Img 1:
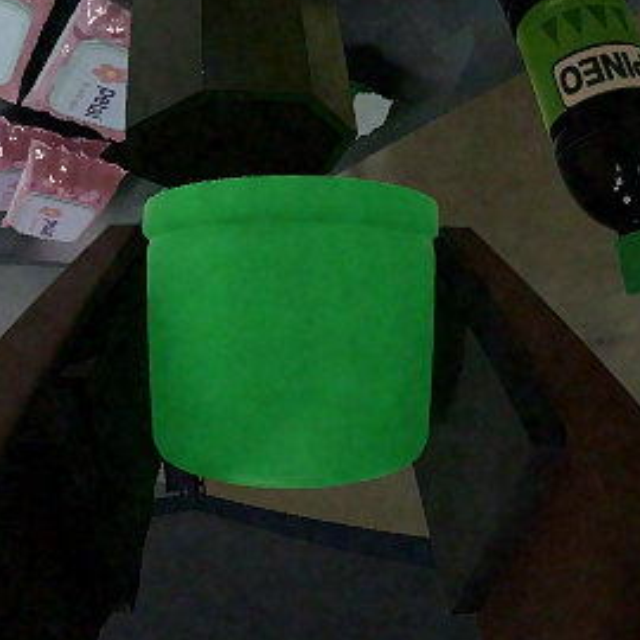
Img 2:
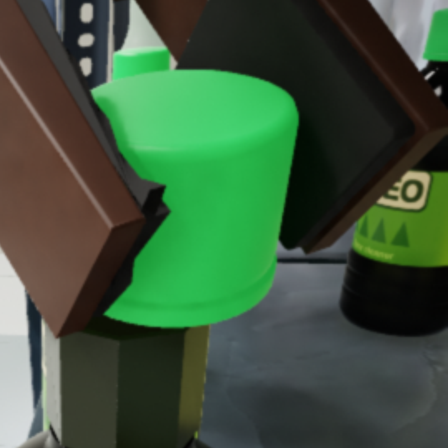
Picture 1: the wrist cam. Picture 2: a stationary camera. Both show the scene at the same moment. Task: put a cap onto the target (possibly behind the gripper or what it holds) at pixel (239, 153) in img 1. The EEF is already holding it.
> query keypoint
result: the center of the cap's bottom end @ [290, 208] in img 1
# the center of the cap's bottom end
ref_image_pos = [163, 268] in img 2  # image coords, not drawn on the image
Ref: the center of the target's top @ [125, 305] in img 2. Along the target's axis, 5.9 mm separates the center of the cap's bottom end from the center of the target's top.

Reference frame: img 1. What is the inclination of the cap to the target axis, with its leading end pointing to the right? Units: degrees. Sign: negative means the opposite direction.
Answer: 5
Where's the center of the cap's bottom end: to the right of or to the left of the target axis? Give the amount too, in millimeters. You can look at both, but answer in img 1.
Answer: Right, 4.8 mm
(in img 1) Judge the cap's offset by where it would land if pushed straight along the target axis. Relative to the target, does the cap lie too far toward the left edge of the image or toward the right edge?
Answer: It lies too far toward the right edge.
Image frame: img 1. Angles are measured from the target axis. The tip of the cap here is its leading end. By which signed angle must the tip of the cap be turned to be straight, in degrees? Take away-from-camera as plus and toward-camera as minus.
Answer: +10°
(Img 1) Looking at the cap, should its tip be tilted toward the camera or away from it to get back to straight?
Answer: away
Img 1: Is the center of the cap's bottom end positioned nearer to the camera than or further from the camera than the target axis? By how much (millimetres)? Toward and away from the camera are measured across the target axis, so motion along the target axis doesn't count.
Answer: Further, 2.3 mm
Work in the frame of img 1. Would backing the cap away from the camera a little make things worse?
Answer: Yes
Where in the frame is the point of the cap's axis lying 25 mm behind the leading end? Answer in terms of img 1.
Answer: [290, 446]
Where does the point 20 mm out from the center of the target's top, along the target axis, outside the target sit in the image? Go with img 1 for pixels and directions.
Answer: [254, 346]
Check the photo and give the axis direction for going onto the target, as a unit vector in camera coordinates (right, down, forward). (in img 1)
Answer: [-0.10, -0.97, 0.21]
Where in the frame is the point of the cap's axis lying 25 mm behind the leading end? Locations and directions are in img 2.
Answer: [179, 104]
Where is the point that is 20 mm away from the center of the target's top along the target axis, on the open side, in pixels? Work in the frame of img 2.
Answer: [130, 176]
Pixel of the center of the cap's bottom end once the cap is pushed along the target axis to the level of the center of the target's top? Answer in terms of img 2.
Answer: [161, 304]
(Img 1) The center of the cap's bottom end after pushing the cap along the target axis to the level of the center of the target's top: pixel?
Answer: [285, 158]
